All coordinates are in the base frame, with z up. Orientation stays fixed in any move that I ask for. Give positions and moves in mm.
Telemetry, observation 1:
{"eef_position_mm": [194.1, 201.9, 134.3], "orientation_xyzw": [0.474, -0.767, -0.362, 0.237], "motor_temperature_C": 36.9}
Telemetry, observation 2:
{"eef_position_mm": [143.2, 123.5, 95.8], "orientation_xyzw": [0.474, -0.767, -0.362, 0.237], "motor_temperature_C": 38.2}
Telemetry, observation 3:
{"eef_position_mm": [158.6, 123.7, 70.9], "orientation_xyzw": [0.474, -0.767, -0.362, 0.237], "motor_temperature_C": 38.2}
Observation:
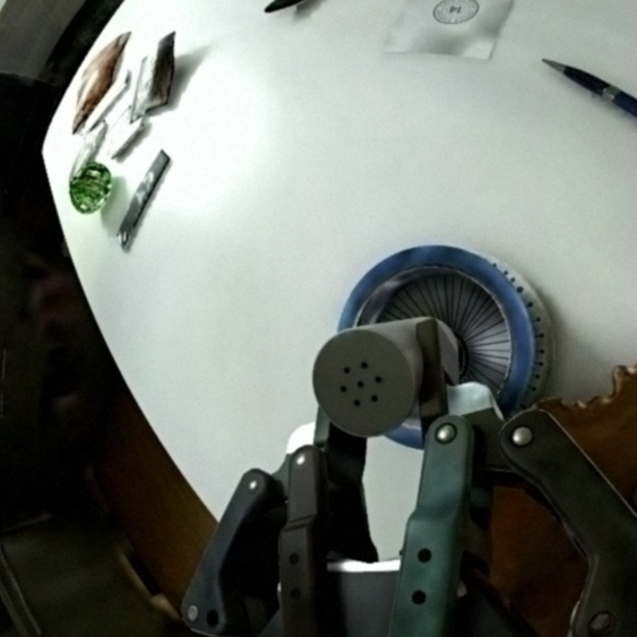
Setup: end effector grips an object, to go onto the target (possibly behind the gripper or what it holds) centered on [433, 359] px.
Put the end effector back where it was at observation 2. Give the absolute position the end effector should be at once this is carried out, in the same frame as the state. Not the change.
[143.2, 123.5, 95.8]
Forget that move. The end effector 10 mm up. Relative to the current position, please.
[0.0, 0.0, 10.0]
